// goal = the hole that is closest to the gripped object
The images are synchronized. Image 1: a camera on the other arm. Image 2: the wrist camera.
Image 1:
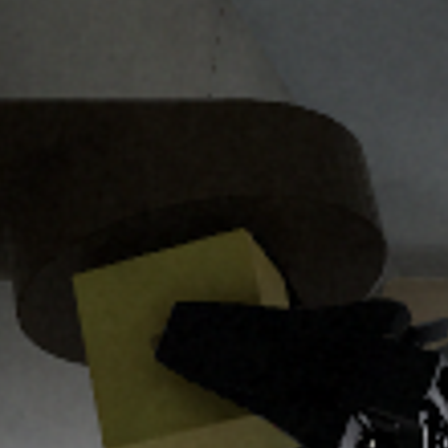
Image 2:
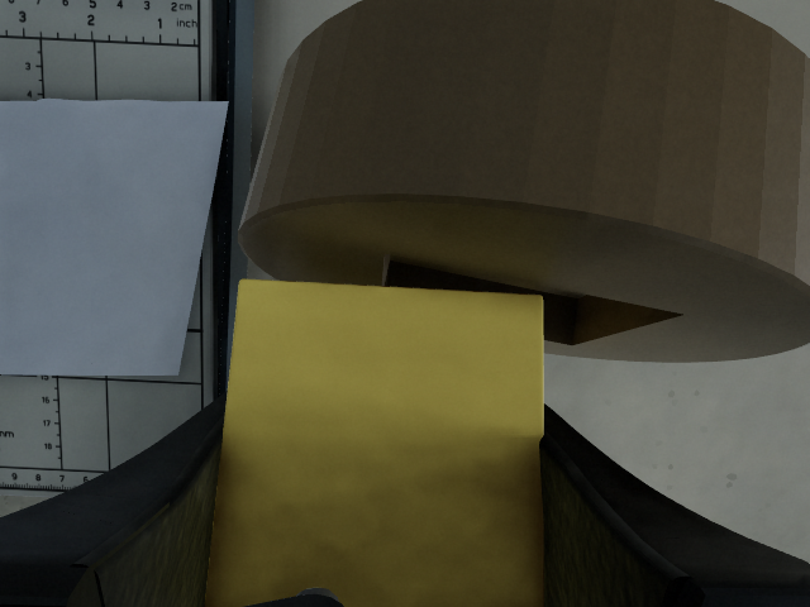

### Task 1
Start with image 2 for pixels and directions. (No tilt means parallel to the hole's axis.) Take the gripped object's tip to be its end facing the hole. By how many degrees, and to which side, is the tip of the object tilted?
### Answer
9° to the left
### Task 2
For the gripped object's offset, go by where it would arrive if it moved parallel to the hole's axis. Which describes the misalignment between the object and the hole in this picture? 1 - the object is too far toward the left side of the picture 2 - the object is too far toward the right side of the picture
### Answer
1
